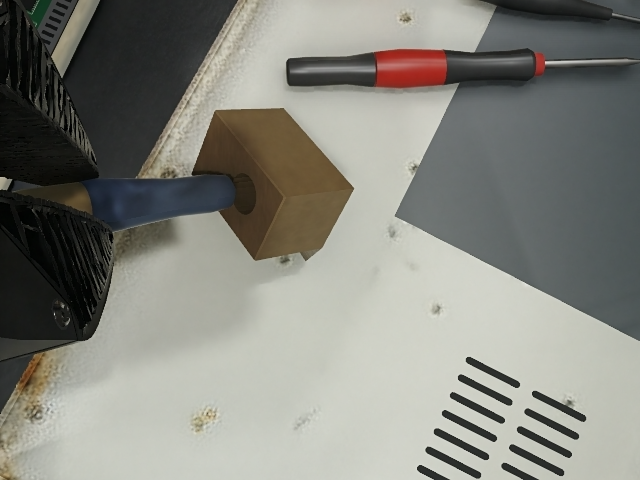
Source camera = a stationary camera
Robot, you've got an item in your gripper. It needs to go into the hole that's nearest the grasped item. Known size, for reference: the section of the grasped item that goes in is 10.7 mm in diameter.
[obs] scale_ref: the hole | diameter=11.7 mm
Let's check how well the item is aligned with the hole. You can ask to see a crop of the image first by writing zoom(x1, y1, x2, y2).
zoom(100, 80, 270, 250)
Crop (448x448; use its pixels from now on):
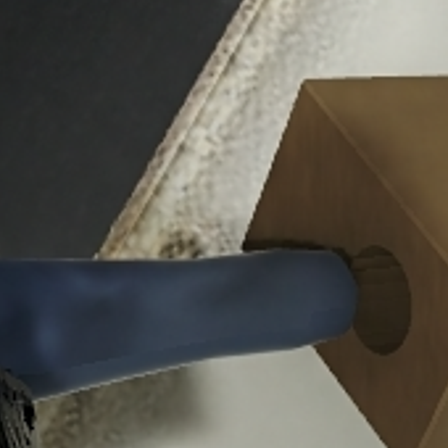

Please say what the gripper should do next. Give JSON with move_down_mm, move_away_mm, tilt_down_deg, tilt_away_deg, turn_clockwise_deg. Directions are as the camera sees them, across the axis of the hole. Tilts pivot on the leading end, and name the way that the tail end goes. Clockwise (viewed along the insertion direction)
{"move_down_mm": 1.3, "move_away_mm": -2.9, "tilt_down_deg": 0, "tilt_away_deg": -2, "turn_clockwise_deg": 0}
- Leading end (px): (346, 292)
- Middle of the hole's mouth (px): (378, 300)
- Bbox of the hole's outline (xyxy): [346, 246, 411, 354]
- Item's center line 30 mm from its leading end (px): (90, 322)
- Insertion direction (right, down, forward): [0.74, -0.14, 0.66]
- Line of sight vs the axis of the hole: 54°
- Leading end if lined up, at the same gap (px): (363, 302)
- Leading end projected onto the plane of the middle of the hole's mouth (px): (361, 290)
